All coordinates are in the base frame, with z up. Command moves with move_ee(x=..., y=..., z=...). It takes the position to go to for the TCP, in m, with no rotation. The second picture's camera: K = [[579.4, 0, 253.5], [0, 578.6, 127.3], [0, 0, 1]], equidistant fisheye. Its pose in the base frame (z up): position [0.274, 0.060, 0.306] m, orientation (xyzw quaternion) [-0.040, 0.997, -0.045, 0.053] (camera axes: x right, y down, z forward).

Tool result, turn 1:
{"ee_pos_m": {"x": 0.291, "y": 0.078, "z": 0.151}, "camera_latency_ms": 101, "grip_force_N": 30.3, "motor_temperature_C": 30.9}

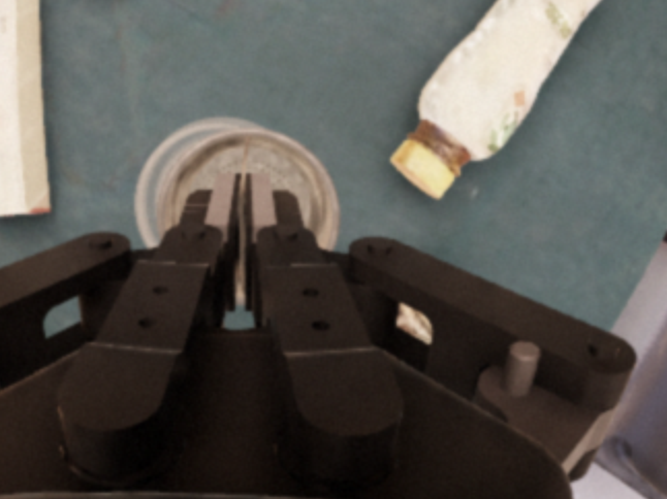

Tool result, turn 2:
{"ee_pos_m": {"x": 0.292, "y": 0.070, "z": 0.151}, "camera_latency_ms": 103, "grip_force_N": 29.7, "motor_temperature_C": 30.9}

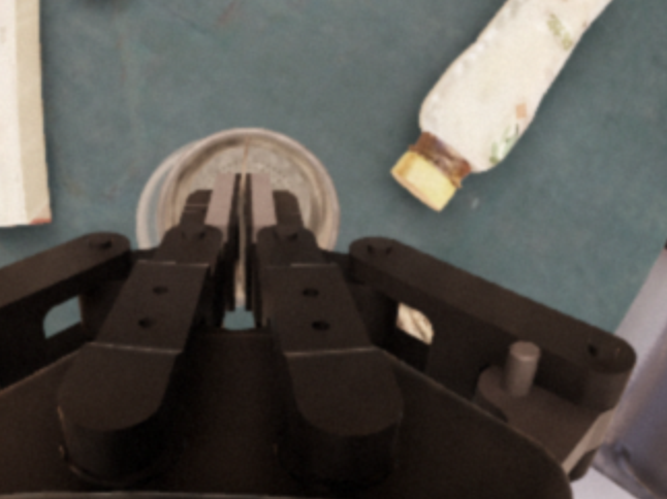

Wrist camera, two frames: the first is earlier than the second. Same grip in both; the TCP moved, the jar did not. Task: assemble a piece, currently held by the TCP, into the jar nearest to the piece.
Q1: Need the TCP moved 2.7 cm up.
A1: move_ee(x=0.292, y=0.070, z=0.178)

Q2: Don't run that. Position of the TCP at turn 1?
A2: {"x": 0.291, "y": 0.078, "z": 0.151}
